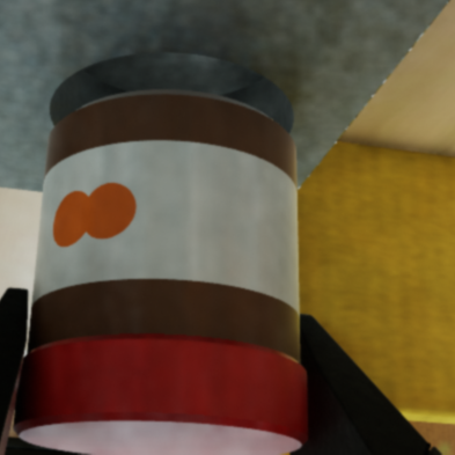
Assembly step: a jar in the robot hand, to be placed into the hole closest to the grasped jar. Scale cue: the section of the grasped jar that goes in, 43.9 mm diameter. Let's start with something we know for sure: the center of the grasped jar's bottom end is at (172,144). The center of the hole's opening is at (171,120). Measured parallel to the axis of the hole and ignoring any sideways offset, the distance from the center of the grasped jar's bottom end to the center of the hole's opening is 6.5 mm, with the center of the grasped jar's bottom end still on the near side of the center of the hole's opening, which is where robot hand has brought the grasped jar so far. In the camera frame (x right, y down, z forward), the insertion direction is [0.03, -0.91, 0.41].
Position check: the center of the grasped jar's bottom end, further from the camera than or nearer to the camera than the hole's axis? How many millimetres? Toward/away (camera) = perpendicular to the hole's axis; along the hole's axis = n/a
nearer, 2.9 mm
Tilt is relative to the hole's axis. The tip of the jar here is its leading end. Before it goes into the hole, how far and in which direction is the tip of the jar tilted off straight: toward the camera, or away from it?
2° toward the camera
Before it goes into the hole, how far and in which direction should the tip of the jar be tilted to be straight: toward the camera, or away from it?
2° away from the camera
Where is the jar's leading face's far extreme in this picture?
(170,191)
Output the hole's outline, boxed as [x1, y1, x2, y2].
[49, 52, 293, 174]
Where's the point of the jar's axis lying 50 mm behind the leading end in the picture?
(161,430)
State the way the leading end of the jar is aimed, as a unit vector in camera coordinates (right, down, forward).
[0.03, -0.93, 0.38]
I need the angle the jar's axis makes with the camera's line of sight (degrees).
64°
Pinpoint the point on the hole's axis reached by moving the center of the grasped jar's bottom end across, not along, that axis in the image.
(170,152)
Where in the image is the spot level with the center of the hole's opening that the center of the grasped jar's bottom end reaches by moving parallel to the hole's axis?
(173,113)
